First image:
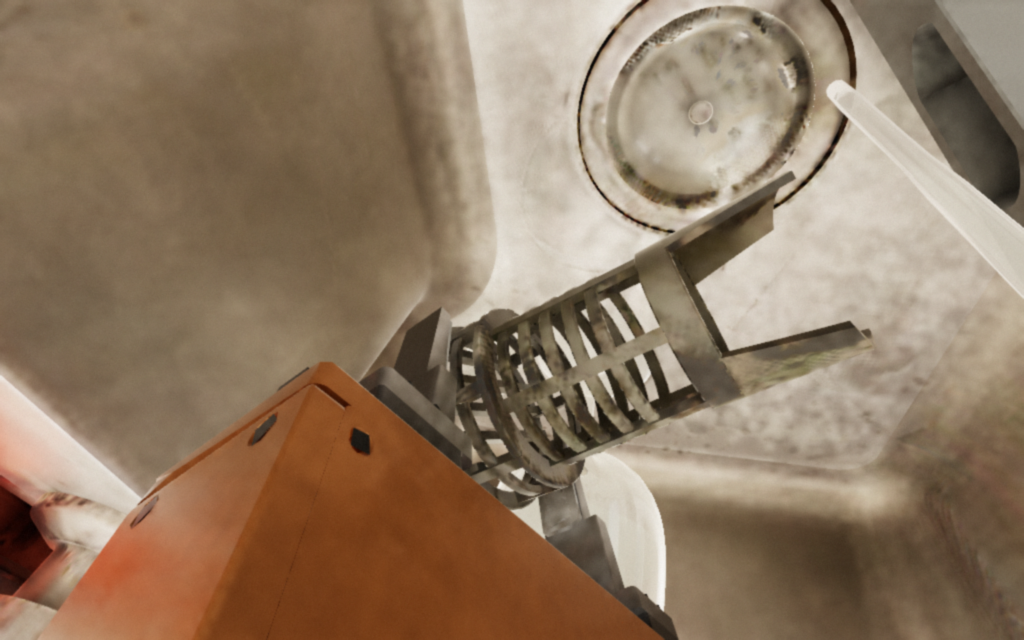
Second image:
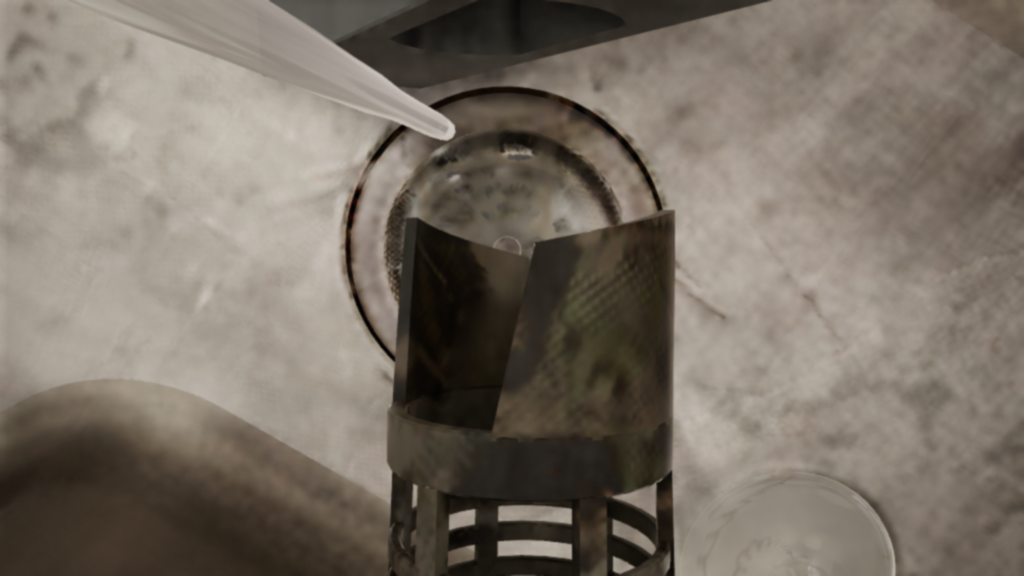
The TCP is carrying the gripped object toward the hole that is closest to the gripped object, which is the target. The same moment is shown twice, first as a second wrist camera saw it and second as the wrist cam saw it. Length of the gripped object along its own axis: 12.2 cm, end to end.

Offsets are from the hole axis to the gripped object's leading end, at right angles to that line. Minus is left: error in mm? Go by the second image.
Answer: 5 mm
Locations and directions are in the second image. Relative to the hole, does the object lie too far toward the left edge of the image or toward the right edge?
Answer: It lies too far toward the right edge.
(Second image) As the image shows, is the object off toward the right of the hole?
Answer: Yes
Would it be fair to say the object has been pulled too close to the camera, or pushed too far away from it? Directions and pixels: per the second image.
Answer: pulled
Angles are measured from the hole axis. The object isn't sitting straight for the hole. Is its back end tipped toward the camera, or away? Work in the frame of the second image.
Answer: Toward
